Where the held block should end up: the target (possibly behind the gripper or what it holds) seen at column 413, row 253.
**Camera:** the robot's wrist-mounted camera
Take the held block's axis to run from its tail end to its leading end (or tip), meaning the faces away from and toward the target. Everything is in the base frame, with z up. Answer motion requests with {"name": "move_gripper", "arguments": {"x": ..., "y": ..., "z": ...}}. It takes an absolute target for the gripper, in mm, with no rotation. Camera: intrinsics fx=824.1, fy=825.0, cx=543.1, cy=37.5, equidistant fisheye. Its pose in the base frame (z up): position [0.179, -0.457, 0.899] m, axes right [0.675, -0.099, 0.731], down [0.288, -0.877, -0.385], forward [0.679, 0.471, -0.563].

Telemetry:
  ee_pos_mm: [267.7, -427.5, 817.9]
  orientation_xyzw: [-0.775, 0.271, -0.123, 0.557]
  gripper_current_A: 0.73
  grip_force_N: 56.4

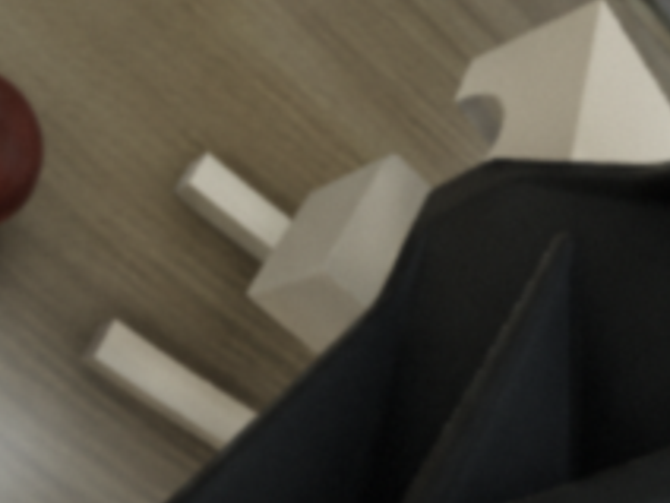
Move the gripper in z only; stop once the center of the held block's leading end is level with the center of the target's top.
{"name": "move_gripper", "arguments": {"x": 267.7, "y": -427.5, "z": 796.9}}

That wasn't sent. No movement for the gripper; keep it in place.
{"name": "move_gripper", "arguments": {"x": 267.7, "y": -427.5, "z": 817.9}}

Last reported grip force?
56.4 N
